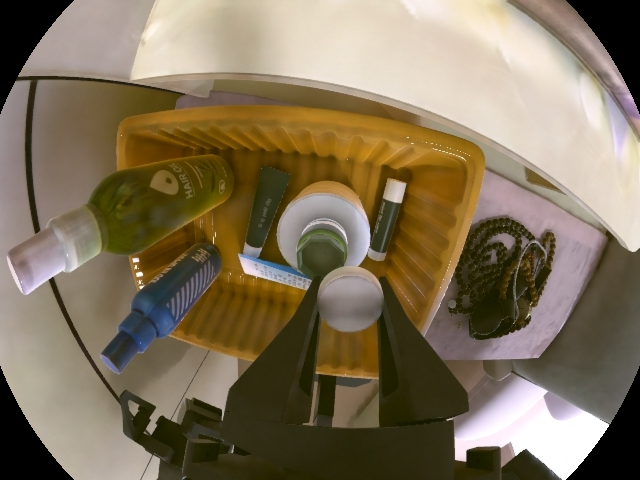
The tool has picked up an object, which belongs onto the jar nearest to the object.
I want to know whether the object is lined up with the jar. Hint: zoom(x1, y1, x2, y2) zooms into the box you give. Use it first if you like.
zoom(280, 180, 440, 340)
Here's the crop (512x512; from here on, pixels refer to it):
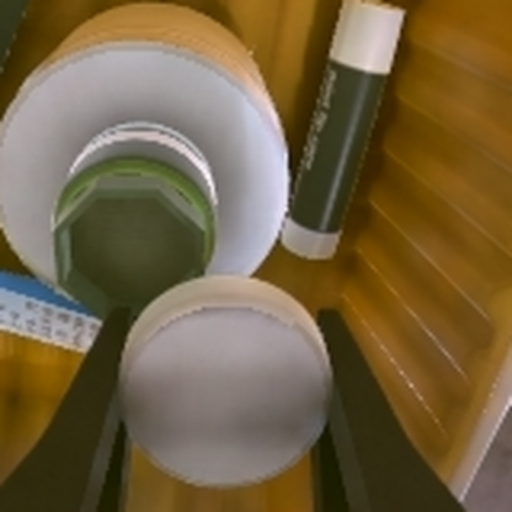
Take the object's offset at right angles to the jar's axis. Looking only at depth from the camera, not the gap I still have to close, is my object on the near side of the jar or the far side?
It's on the far side.
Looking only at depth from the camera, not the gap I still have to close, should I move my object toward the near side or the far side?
Toward the near side.
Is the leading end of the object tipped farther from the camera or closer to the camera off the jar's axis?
farther
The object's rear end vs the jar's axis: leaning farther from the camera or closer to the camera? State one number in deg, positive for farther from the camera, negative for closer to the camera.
-11
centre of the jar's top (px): (129, 260)
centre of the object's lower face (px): (224, 372)
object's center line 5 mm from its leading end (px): (224, 385)
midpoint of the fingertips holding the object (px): (224, 328)
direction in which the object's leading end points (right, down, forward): [0.10, -0.19, 0.98]
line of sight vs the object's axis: 24 degrees
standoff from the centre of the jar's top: 14 mm
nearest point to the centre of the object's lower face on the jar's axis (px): (120, 303)
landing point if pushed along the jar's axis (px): (223, 324)
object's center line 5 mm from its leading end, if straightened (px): (224, 391)
